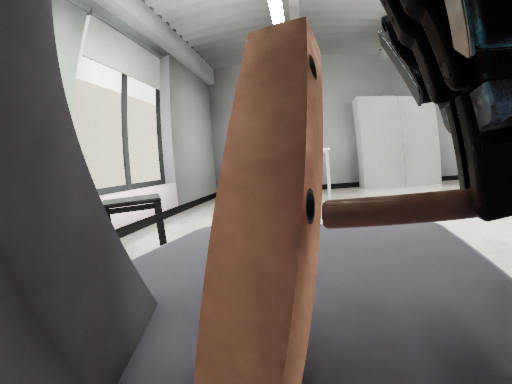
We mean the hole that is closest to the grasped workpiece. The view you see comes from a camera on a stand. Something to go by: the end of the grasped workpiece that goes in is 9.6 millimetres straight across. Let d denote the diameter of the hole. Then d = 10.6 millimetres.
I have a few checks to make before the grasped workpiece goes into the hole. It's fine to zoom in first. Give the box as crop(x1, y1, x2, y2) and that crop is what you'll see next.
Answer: crop(270, 130, 450, 310)
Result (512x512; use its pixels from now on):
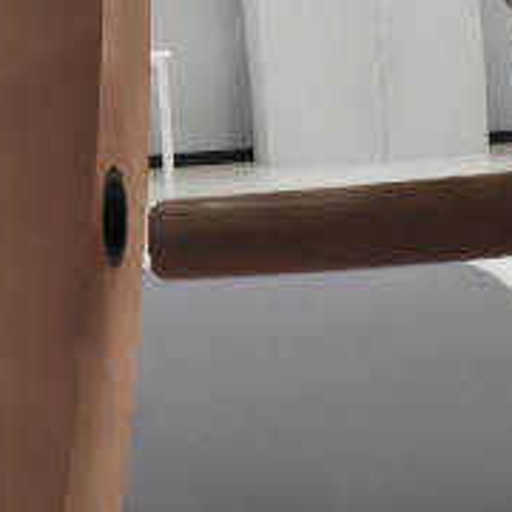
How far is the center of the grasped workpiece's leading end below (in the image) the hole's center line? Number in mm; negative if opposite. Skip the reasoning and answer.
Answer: 2.9
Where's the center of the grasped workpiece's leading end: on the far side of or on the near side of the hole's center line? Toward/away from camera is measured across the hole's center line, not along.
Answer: near side
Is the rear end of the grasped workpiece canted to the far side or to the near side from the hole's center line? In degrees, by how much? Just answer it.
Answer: 2.7° to the far side
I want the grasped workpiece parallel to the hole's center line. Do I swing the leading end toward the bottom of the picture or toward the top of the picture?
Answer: up
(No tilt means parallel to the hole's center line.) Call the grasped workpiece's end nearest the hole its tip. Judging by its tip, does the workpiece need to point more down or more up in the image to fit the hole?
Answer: up
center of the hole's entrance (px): (115, 217)
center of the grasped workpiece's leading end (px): (153, 241)
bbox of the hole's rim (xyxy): [103, 174, 125, 259]
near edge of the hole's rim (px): (103, 216)
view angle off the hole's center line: 74.6°
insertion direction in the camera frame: [-0.88, 0.03, 0.47]
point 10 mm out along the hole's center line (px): (194, 216)
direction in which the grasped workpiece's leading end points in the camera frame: [-0.90, 0.08, 0.42]
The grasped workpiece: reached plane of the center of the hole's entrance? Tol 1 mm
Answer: no
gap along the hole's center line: 5.7 mm
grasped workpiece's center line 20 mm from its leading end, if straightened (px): (324, 239)
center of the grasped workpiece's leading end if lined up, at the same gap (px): (160, 216)
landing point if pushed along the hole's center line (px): (106, 241)
